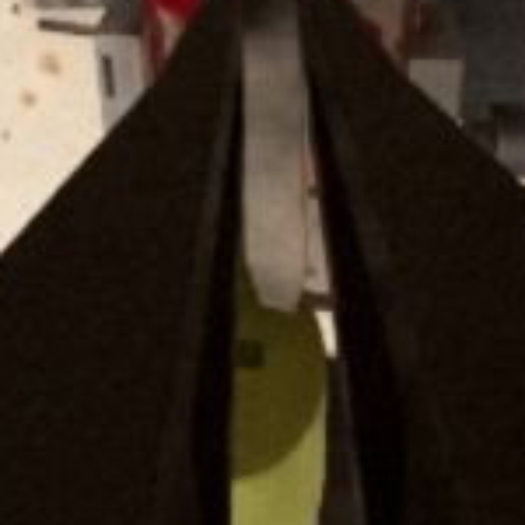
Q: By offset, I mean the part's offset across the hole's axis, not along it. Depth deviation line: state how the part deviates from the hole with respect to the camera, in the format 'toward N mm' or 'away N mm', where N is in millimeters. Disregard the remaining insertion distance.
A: away 3.2 mm

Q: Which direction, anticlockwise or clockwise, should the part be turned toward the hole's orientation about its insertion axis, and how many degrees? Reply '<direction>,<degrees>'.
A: anticlockwise,8.7

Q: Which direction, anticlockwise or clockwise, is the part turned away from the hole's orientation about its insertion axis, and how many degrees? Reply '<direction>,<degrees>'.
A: clockwise,8.7

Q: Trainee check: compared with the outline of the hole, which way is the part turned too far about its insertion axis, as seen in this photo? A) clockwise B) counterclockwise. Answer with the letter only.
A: A

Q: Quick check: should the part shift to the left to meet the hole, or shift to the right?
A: It should shift to the left.

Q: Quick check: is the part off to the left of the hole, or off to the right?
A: It's off to the right.

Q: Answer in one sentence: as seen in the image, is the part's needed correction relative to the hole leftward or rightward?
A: Its needed correction is leftward.
